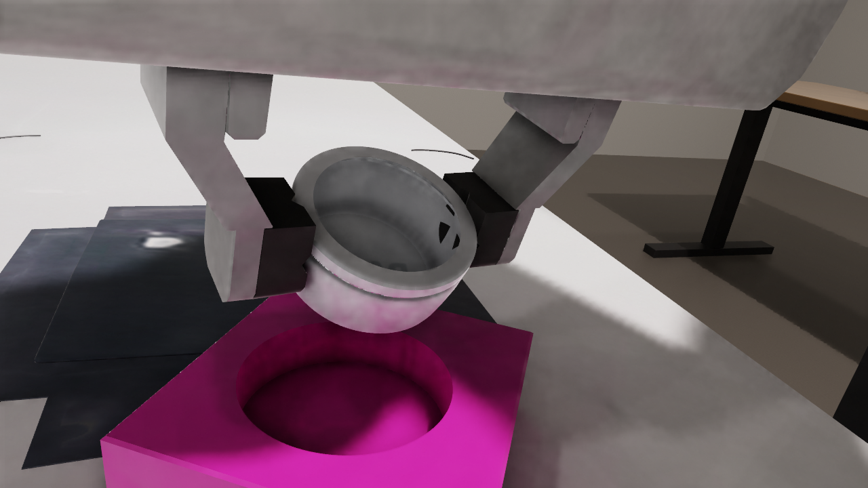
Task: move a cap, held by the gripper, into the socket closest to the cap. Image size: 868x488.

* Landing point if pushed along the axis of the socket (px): (358, 319)
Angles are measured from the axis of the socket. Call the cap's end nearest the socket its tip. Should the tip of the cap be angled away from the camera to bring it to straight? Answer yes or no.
no
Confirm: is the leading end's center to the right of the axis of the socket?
Yes
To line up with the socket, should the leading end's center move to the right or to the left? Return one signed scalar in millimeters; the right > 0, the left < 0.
-1.3
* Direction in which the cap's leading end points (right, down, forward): [-0.38, 0.64, 0.67]
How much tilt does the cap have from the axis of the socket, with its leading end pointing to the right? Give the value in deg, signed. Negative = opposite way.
-14
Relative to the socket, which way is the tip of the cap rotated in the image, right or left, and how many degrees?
Left, 14 degrees
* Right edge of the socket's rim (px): (452, 382)
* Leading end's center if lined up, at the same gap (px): (352, 317)
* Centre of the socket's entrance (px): (347, 377)
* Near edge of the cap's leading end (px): (348, 332)
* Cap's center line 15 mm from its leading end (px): (383, 222)
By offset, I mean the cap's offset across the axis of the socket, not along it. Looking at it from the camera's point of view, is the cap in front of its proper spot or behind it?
behind
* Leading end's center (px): (362, 266)
